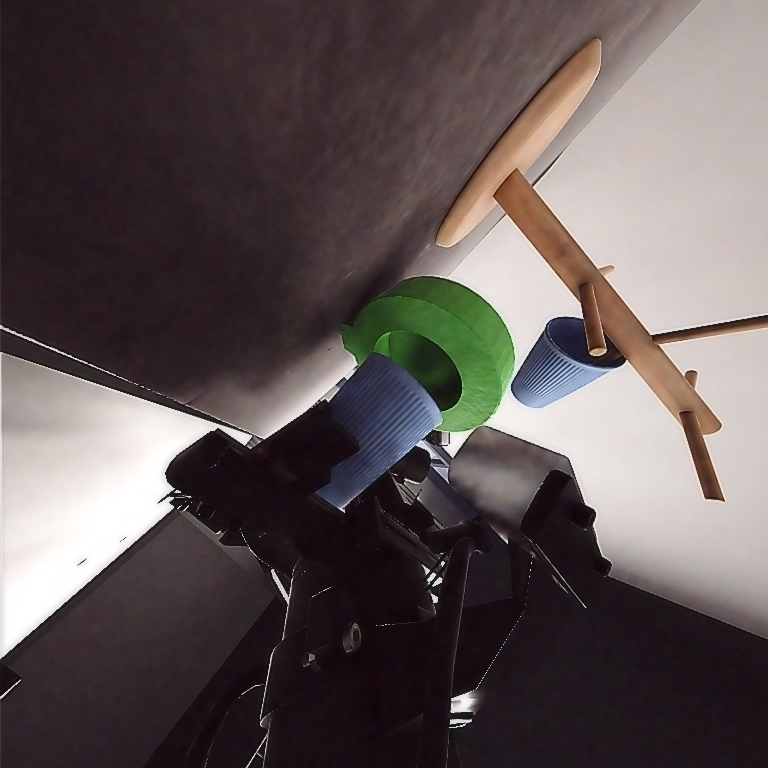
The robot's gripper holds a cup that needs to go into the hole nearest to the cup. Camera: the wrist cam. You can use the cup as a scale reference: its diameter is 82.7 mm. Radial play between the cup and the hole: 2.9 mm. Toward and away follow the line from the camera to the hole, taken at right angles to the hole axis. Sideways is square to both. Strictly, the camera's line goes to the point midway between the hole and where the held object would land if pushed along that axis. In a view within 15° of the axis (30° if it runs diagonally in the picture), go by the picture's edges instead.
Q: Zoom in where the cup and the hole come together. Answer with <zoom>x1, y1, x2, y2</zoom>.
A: <zoom>340, 290, 510, 460</zoom>
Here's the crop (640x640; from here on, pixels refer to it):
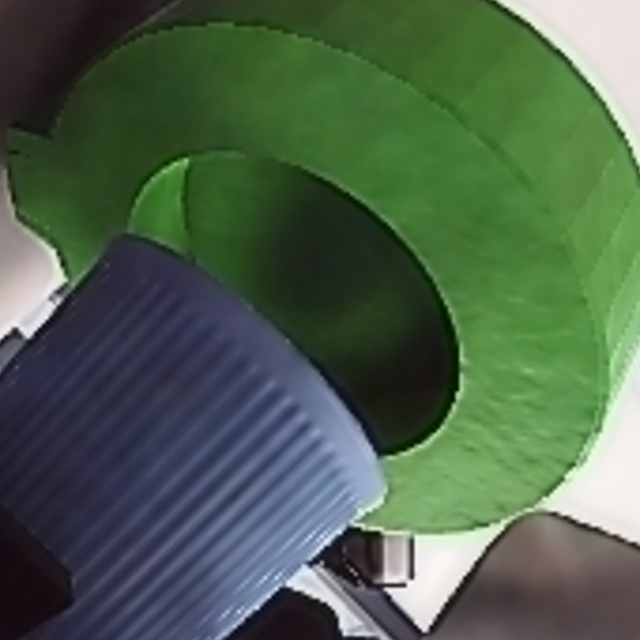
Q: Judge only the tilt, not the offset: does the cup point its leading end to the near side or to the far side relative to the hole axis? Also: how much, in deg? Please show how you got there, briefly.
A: If it were straight, the cup would be seen about 55° from end-on
It's seen about 75° from end-on
Its back end leans 75 - 55 = 20° to the far side, so its leading end points to the near side
Final answer: 20° to the near side
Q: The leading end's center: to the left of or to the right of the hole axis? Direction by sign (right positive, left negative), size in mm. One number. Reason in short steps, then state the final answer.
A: Leading end at [239, 372], hole at [276, 320]
Gap along the axis ≈ 18.8 mm
Pushed straight in, it lands at [282, 322]
Its miss has a component of 5.6 px right
Scale that way ≈ 4.24 px/mm
Offset = 5.6 / 4.24 = 1.3 mm
Final answer: +1.3
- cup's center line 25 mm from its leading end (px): [162, 451]
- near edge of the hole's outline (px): [369, 208]
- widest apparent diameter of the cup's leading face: 377 px
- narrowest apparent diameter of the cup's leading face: 98 px
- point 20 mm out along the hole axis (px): [231, 373]
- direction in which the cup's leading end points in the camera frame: [0.70, -0.68, 0.21]
